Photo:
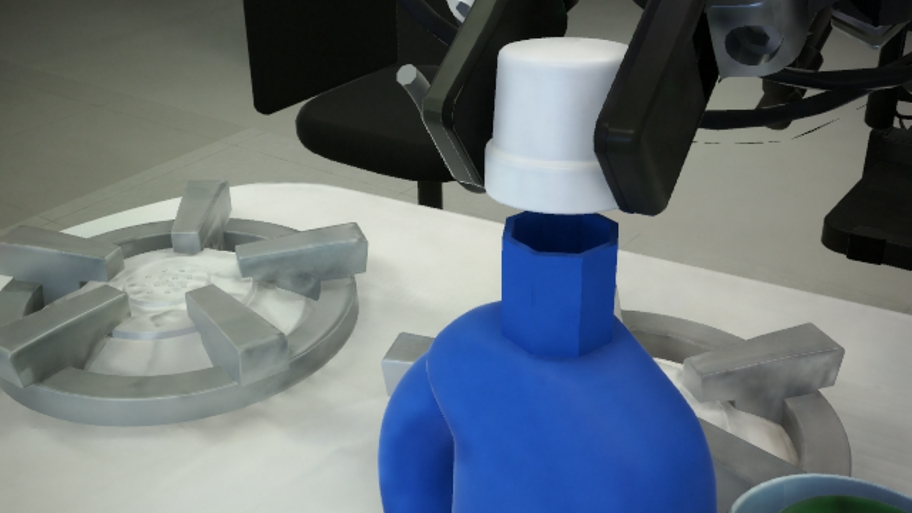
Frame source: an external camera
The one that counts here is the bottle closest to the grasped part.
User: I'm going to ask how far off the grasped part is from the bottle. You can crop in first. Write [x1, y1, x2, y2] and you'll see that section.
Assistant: [390, 0, 760, 370]
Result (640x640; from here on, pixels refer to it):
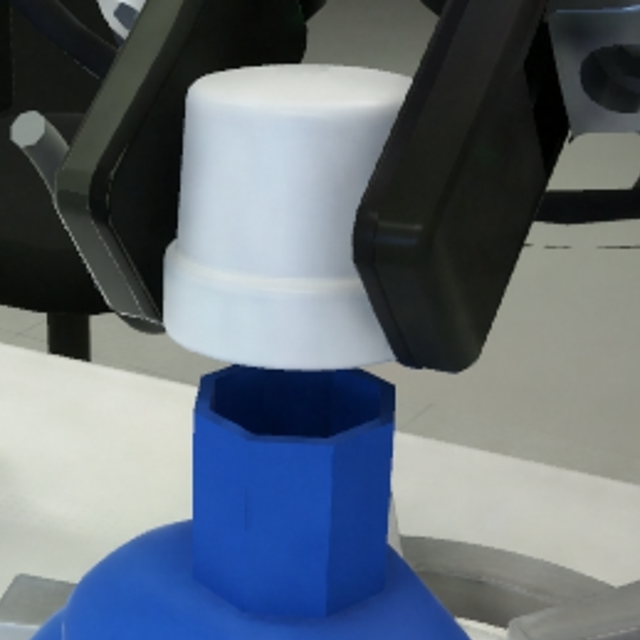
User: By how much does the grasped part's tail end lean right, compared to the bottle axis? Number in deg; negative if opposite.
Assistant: 0
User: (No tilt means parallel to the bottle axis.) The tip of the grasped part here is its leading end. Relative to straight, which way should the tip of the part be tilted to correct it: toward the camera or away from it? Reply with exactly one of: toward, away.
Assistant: away
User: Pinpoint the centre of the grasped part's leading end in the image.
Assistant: (299, 327)
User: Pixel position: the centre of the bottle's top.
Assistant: (295, 397)
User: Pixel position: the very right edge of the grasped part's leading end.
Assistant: (436, 331)
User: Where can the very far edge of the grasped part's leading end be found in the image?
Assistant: (300, 289)
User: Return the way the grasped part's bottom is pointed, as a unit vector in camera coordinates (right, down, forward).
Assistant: [0.01, 0.93, 0.36]
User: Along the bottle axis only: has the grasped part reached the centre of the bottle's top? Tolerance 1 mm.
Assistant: no
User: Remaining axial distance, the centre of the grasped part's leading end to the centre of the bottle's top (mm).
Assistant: 7.3 mm
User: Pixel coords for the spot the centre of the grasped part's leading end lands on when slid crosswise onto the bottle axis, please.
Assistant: (298, 328)
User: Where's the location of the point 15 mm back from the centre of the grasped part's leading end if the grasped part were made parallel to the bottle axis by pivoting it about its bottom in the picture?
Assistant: (304, 175)
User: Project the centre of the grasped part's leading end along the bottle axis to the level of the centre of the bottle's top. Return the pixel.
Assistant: (297, 397)
